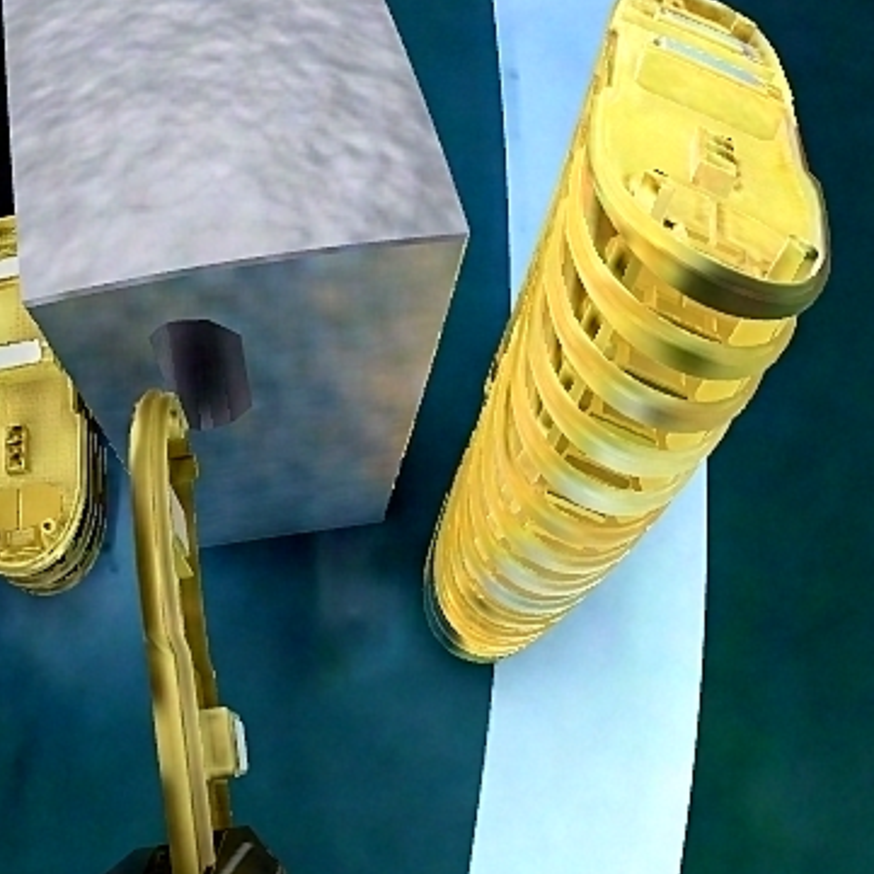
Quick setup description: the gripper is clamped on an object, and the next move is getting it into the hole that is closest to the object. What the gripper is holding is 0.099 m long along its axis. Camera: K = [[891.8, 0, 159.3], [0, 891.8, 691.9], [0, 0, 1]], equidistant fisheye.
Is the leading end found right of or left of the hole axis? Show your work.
Leading end at [160, 404], hole at [207, 380]
Gap along the axis ≈ 3.6 mm
Pushed straight in, it lands at [157, 380]
Its miss has a component of 49.0 px left
Scale that way ≈ 7.27 px/mm
Offset = 49.0 / 7.27 = 6.7 mm
So: Left
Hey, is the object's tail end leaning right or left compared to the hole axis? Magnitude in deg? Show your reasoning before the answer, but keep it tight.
Leading end at [160, 404]
50 mm back along its center line: [206, 775]
If it were straight, that would be at [209, 775]
The difference has a component of 3.3 px left
At about 7.95 px/mm, that's 3.3 / 7.95 = 0.4 mm
Its tail end leans asin(0.4 / 50) = 0° that way
So: 0°
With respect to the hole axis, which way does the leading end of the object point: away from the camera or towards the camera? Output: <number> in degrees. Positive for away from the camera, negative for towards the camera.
-1
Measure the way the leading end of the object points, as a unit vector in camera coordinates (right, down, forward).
[-0.11, -0.99, 0.09]
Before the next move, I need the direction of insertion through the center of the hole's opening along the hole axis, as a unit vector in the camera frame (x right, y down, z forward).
[-0.12, -0.99, 0.10]
